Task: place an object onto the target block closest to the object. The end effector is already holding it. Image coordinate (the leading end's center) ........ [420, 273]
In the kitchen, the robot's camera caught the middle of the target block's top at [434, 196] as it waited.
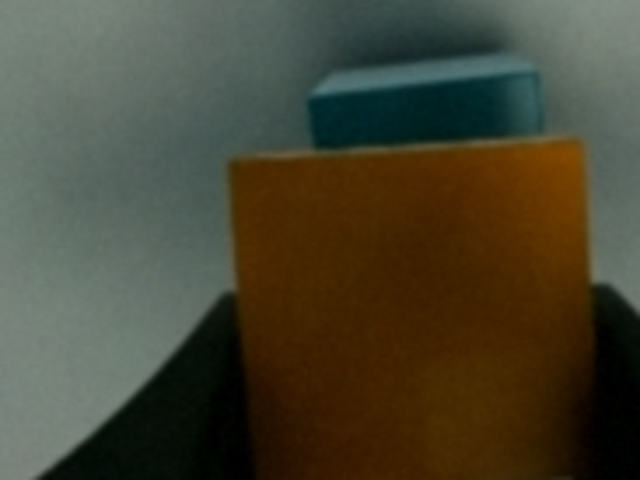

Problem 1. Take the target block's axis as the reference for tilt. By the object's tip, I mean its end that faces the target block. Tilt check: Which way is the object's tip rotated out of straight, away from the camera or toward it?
The tip is rotated 10° away from the camera.
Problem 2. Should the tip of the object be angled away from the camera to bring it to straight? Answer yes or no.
no
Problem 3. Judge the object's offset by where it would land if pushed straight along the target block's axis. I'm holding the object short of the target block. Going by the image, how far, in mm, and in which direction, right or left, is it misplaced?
2.4 mm, left
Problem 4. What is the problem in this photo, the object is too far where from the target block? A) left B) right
A
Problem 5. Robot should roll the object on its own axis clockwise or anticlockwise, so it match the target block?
anticlockwise
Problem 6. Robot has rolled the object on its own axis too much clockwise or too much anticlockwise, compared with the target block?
clockwise
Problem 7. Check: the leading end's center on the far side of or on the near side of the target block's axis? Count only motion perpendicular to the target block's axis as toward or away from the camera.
far side
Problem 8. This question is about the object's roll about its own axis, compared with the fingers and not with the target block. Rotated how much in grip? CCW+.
+3°
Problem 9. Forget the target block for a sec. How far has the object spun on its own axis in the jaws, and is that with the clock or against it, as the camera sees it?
3 degrees against the clock
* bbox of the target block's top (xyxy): [304, 69, 559, 316]
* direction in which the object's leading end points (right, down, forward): [-0.03, 0.01, 1.00]
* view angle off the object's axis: 9°
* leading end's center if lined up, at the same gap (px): [436, 228]
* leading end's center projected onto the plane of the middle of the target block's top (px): [421, 236]
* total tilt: 10°
